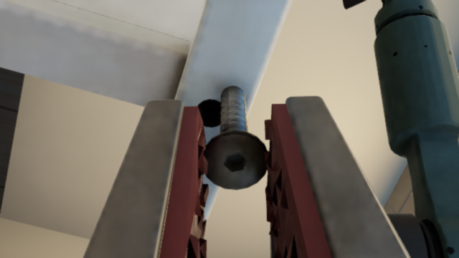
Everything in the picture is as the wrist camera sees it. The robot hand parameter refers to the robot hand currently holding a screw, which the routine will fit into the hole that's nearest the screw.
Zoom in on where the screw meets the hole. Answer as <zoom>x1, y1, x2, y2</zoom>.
<zoom>170, 20, 330, 180</zoom>
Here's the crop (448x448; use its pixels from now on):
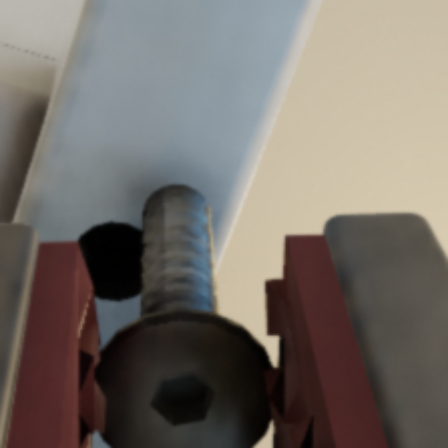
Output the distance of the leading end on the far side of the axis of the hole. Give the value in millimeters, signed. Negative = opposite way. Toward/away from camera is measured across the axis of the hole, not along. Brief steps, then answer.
Leading end at x=176, y=212, hole at x=114, y=262
Gap along the axis ≈ 1.7 mm
Pushed straight in, it lands at x=175, y=203
Its miss has a component of 58.7 px towards the camera
Scale that way ≈ 12.59 px/mm
Offset = 58.7 / 12.59 = 4.7 mm
Answer: -4.7
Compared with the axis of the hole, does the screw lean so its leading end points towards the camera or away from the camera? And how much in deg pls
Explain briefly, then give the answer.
If it were straight, the screw would be seen about 23° from end-on
It's seen about 23° from end-on
Its rear end leans 23 - 23 = 0°
Answer: 0°
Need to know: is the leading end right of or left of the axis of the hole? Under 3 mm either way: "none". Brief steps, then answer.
Leading end at x=176, y=212, hole at x=114, y=262
Gap along the axis ≈ 1.7 mm
Pushed straight in, it lands at x=175, y=203
Its miss has a component of 61.3 px right
Scale that way ≈ 13.78 px/mm
Offset = 61.3 / 13.78 = 4.4 mm
Answer: Right
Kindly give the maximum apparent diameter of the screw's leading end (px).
68 px
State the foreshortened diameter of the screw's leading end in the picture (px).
61 px
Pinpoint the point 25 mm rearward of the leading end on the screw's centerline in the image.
x=182, y=391
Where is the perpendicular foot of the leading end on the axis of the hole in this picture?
x=114, y=271
